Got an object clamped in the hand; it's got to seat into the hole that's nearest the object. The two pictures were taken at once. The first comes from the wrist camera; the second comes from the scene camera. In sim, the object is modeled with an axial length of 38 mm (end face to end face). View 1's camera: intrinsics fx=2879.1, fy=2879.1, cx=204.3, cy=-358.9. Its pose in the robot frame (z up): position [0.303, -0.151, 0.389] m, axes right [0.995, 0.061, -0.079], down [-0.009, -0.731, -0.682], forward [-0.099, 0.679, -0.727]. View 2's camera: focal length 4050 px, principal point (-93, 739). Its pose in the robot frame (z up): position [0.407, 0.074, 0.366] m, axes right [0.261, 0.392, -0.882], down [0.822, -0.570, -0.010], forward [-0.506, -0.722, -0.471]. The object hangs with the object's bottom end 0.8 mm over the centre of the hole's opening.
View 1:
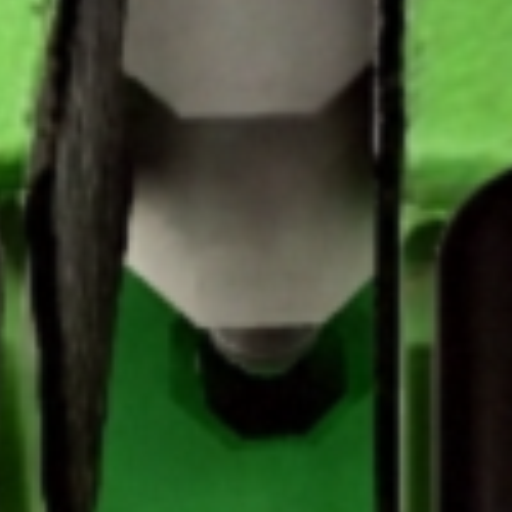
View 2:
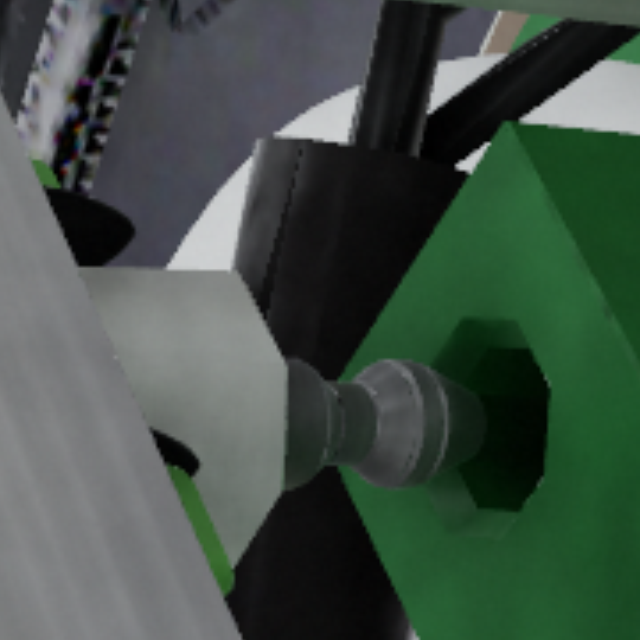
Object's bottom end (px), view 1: (266, 349)
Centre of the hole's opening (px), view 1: (269, 356)
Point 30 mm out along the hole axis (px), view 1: (234, 69)
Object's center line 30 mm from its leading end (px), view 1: (251, 69)
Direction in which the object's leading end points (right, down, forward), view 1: [0.04, 0.67, 0.74]
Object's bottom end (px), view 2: (469, 424)
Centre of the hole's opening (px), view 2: (481, 427)
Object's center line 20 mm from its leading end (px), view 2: (159, 422)
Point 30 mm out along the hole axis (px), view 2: (6, 400)
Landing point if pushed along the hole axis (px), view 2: (480, 425)
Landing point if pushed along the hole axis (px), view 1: (267, 356)
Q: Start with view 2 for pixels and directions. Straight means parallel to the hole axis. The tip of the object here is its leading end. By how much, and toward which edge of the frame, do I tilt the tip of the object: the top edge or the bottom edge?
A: 2.3° toward the bottom edge
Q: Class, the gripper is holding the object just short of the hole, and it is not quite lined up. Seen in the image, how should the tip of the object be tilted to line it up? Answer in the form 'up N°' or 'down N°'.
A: down 2.3°
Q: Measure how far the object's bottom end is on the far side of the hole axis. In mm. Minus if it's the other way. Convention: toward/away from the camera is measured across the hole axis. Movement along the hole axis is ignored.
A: 0
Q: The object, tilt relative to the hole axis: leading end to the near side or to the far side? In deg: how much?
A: Far side, 0.6°
